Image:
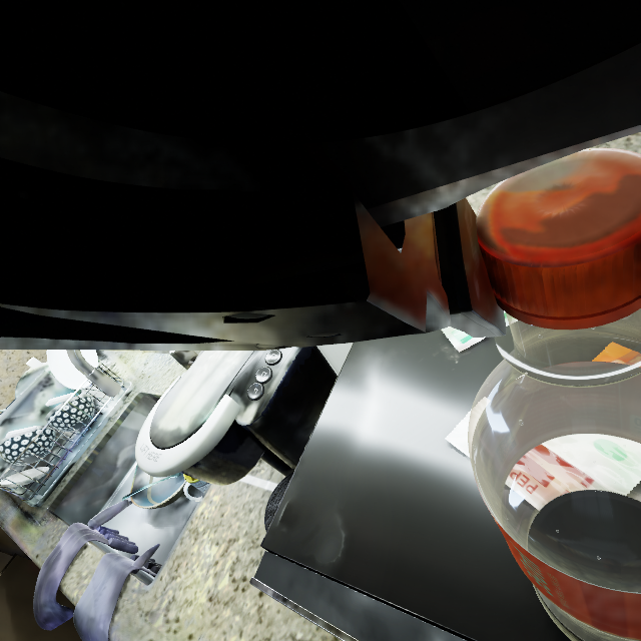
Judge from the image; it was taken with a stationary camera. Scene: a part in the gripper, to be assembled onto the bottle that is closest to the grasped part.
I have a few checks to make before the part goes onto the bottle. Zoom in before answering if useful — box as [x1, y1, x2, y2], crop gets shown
[301, 110, 641, 450]
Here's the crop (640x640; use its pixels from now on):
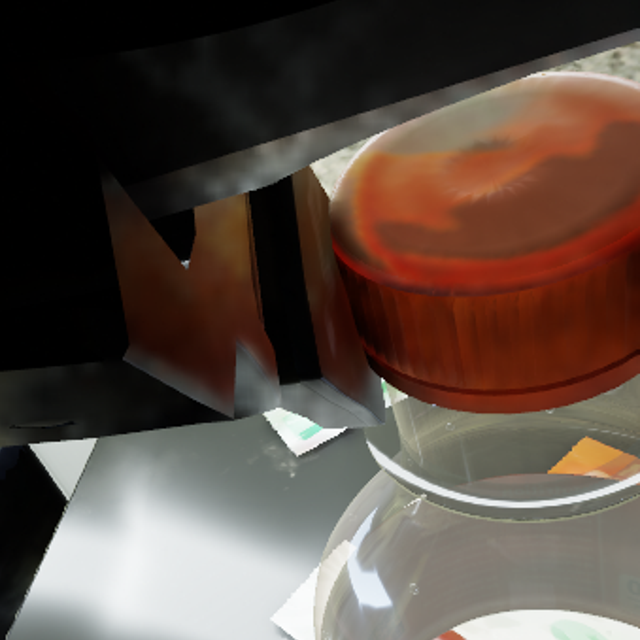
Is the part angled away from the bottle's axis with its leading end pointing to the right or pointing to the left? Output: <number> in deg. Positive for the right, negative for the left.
-1.3
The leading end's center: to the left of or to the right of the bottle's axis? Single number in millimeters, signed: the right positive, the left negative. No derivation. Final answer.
0.5
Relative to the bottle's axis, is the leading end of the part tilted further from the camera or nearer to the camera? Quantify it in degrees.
Further, 6.7 deg
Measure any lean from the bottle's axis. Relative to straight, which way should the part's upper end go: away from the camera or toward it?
Its upper end should go away from the camera.
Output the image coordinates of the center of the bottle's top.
(514, 396)
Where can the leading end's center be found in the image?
(504, 297)
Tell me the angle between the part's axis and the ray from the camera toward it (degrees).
42.8 deg
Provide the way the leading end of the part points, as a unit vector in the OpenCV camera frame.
[0.48, 0.59, 0.65]
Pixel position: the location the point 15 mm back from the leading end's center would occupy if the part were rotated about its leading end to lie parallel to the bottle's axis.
(485, 175)
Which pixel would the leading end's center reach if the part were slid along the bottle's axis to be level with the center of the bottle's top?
(519, 395)
